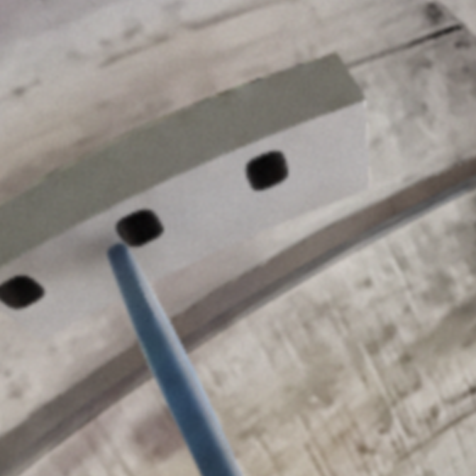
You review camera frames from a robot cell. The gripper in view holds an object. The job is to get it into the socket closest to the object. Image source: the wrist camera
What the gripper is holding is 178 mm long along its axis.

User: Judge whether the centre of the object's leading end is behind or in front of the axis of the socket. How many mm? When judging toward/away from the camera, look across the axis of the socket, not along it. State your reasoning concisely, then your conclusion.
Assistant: Leading end at (115, 246), socket at (140, 228)
Gap along the axis ≈ 0.9 mm
Pushed straight in, it lands at (114, 243)
Its miss has a component of 3.1 px away from the viewer
Scale that way ≈ 1.99 px/mm
Offset = 3.1 / 1.99 = 1.6 mm
Answer: behind, 1.6 mm

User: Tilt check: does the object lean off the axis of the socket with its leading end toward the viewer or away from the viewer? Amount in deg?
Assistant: away, 12 degrees
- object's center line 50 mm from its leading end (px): (186, 397)
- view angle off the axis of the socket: 59 degrees
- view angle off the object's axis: 47 degrees
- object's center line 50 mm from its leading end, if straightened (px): (189, 416)
